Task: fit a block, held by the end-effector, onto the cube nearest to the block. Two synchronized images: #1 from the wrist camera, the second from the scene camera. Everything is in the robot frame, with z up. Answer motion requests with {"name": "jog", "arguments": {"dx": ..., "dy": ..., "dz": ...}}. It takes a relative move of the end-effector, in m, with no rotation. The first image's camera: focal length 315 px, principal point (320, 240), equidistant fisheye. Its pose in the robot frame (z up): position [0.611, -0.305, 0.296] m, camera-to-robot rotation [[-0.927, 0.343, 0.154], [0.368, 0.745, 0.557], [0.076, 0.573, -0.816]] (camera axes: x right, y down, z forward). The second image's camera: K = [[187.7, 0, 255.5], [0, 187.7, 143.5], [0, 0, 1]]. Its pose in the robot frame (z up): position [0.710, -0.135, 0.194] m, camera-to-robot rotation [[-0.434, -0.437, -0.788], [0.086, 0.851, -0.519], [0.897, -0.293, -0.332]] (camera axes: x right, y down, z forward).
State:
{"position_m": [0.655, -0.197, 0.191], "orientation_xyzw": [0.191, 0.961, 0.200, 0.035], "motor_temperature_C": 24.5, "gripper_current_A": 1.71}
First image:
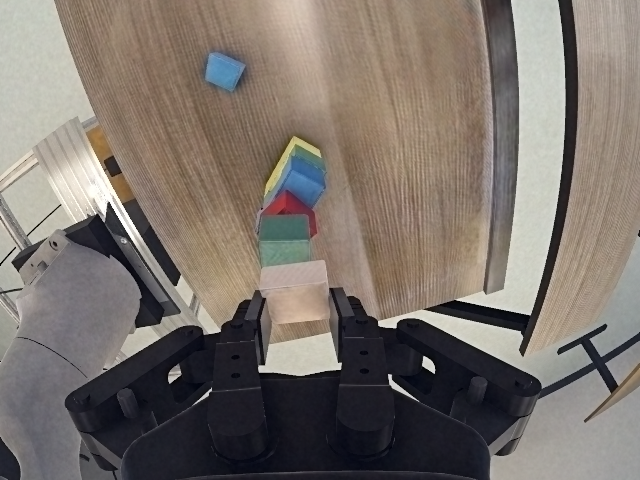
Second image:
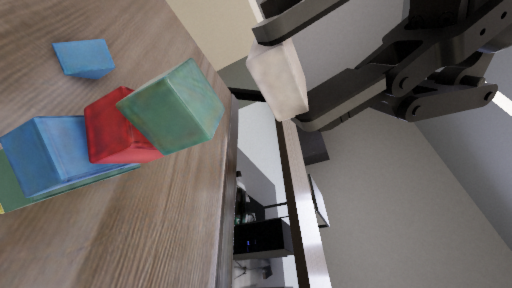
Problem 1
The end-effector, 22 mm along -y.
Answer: {"name": "jog", "arguments": {"dx": 0.000, "dy": -0.022, "dz": 0.000}}
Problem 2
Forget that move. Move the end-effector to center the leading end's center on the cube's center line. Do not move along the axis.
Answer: {"name": "jog", "arguments": {"dx": 0.009, "dy": 0.005, "dz": 0.000}}
